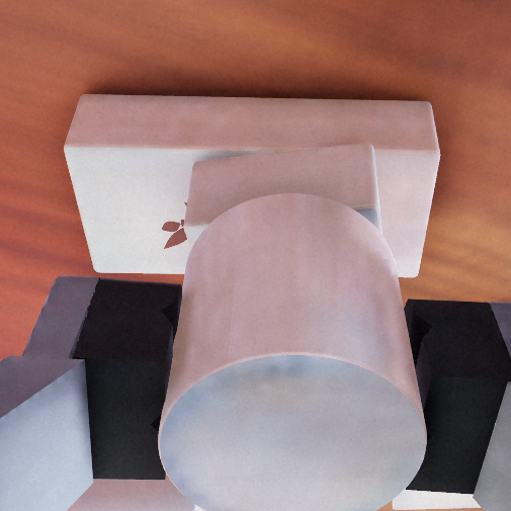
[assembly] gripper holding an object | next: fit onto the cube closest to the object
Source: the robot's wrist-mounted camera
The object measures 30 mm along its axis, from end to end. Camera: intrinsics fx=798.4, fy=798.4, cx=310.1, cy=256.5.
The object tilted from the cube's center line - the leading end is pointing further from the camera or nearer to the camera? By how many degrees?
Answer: 10° further

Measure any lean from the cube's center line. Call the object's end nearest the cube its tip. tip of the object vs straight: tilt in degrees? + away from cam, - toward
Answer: +10°

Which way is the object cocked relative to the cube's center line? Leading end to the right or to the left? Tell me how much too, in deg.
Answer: 1° left

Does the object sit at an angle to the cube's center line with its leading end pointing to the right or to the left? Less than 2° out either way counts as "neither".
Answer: neither

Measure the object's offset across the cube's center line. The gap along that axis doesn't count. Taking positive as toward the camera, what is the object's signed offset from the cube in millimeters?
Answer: +14 mm

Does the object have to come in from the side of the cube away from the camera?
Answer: No
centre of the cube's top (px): (294, 282)
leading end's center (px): (291, 281)
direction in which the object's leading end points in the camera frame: [-0.03, -0.59, 0.81]
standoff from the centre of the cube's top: 12 mm
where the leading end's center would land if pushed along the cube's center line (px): (292, 220)
